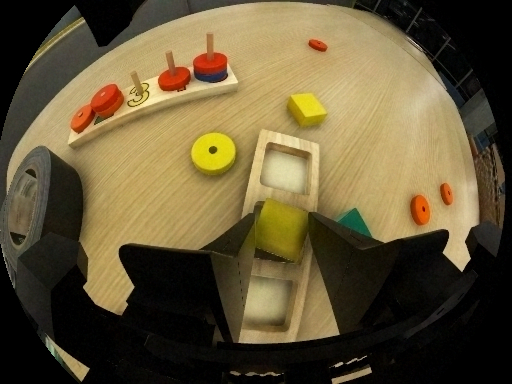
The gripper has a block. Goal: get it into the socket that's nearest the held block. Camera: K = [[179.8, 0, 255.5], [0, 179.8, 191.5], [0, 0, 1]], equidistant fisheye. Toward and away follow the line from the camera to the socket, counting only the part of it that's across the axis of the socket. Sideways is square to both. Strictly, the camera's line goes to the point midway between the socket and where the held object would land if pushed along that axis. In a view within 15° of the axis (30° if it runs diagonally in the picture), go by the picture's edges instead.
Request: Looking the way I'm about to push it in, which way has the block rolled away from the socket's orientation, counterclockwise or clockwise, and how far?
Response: Clockwise, 12°.
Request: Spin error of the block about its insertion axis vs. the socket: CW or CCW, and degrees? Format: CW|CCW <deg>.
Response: CW 12
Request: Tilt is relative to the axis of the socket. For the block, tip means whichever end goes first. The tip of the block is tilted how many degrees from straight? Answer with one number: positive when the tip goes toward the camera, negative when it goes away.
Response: -7°
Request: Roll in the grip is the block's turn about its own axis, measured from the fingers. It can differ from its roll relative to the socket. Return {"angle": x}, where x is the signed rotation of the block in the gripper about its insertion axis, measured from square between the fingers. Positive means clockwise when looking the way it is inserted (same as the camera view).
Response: {"angle": 22}
